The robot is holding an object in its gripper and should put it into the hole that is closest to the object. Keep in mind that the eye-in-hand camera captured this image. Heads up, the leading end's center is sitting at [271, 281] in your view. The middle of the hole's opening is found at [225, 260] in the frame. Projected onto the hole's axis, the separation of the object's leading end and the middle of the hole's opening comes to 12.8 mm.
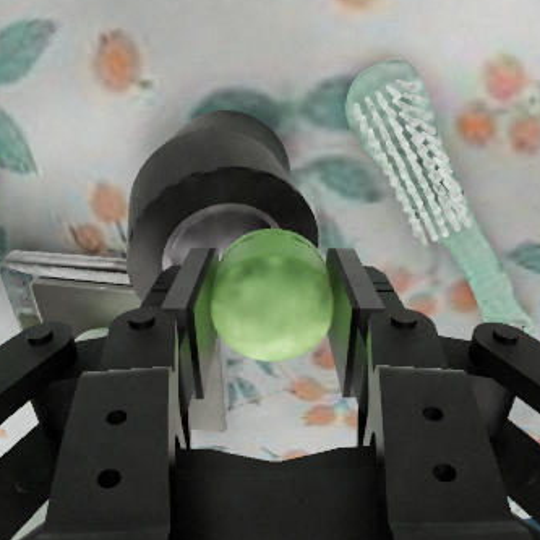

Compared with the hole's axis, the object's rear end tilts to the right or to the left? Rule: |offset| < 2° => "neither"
left
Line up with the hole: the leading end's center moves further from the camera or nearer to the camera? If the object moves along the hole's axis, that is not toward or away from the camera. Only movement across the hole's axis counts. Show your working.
Leading end at [271, 281], hole at [225, 260]
Gap along the axis ≈ 12.8 mm
Pushed straight in, it lands at [260, 255]
Its miss has a component of 7.9 px further from the camera
Scale that way ≈ 2.8 px/mm
Offset = 7.9 / 2.8 = 2.8 mm
So: nearer
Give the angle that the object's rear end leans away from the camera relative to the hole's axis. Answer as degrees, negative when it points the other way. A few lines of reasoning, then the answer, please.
Leading end at [271, 281]
10 mm back along its center line: [272, 299]
If it were straight, that would be at [282, 304]
The difference has a component of 7.3 px nearer to the camera
At about 2.93 px/mm, that's 7.3 / 2.93 = 2.5 mm
Its rear end leans asin(2.5 / 10) = 14° that way, so its leading end points further from the camera
So: -14
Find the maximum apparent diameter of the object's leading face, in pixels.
112 px
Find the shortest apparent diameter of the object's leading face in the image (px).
100 px
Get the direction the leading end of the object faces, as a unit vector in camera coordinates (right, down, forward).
[-0.11, -0.48, 0.87]
